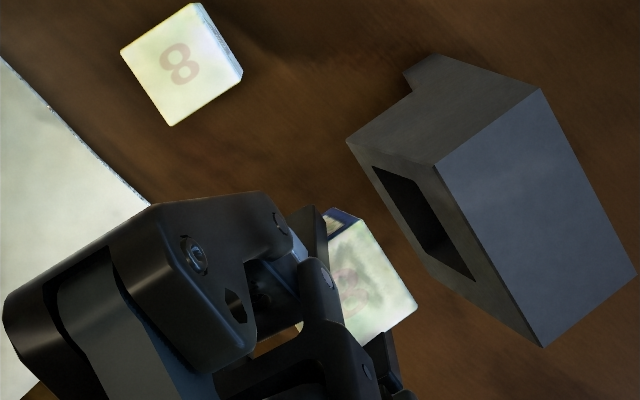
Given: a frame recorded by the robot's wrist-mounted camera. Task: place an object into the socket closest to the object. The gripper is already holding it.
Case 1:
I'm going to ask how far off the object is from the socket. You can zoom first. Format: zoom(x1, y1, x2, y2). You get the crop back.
zoom(290, 120, 550, 380)
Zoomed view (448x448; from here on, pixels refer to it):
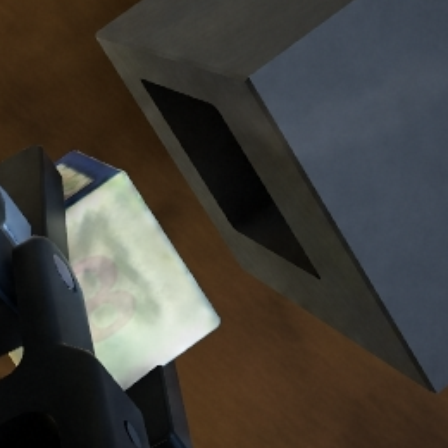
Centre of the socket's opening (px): (225,173)
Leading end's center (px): (145,230)
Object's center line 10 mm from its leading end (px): (96,265)
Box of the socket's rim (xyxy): [138, 77, 322, 281]
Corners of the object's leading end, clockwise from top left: (74,146), (124,168), (225,324), (163,282)
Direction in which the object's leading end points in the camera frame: [0.81, -0.57, 0.13]
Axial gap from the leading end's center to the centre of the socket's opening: 17.4 mm
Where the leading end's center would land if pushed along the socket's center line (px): (228,169)
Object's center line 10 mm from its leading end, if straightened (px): (97,266)

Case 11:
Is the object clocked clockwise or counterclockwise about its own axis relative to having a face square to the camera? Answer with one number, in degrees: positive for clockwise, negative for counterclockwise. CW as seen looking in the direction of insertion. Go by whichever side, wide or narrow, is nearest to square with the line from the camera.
+18

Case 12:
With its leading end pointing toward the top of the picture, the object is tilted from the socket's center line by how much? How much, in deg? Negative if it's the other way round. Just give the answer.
-1

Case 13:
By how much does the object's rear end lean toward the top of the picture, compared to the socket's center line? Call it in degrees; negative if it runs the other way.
+1

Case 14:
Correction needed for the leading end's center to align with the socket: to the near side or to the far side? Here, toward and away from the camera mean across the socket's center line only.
Far side

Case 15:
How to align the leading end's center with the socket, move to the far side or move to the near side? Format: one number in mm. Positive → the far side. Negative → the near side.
+3.9

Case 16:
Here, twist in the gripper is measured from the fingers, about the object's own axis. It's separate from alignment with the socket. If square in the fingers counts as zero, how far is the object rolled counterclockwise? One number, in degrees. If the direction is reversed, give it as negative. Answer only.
+9

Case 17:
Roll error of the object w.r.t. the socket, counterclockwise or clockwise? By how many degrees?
Counterclockwise, 5°
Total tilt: 1°
